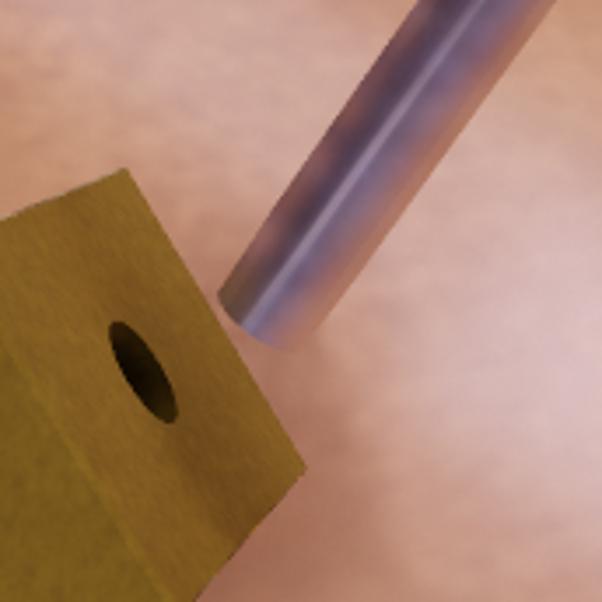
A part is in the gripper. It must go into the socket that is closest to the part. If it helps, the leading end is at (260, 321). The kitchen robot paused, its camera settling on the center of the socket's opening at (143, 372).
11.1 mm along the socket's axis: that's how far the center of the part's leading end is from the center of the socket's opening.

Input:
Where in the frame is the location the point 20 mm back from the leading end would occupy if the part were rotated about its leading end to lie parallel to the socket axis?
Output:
(483, 193)

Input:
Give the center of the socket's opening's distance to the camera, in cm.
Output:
19.5 cm

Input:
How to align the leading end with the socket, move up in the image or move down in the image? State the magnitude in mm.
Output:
up, 1 mm

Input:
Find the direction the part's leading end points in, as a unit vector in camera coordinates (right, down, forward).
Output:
[-0.58, 0.75, 0.30]

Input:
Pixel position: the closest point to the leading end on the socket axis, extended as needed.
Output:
(262, 304)

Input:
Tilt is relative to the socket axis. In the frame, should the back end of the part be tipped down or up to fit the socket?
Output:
down

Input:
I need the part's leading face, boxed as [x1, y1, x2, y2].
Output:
[216, 288, 303, 354]

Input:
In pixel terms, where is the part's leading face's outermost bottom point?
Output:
(300, 352)

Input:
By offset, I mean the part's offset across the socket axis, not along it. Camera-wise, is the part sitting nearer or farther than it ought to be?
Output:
nearer

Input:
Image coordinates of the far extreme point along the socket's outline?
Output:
(160, 363)

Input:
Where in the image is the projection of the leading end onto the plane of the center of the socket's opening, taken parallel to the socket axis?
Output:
(140, 389)

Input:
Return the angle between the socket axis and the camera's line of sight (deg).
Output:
71 degrees

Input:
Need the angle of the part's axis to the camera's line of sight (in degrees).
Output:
70 degrees

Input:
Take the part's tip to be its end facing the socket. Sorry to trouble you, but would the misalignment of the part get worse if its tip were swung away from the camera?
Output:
Yes
